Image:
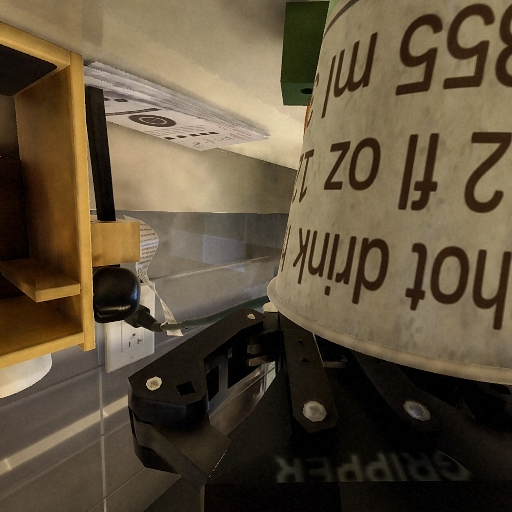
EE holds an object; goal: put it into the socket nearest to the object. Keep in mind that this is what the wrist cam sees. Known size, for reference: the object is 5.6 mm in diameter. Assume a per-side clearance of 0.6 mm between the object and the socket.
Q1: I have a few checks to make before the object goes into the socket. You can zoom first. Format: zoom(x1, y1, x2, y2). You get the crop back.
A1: zoom(280, 40, 380, 140)
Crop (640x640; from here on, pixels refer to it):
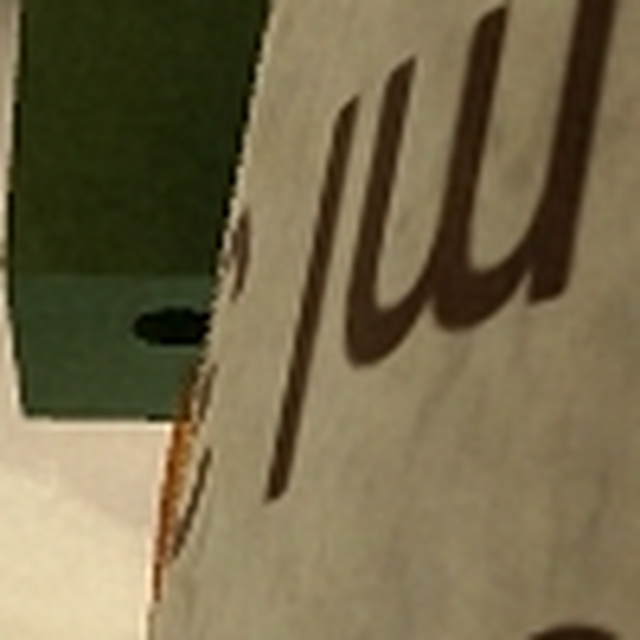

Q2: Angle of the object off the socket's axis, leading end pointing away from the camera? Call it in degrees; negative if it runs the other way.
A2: -6

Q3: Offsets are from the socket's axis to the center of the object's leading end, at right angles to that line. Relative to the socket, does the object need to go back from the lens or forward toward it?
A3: Forward toward the lens, 1.8 mm.

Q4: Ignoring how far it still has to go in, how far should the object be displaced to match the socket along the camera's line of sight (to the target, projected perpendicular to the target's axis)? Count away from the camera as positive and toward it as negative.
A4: -1.8 mm
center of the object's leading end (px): (209, 361)
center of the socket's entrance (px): (176, 328)
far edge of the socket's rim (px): (175, 346)
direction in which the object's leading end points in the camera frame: [0.04, -0.96, -0.29]
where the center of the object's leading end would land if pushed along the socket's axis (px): (211, 338)
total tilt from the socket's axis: 6°
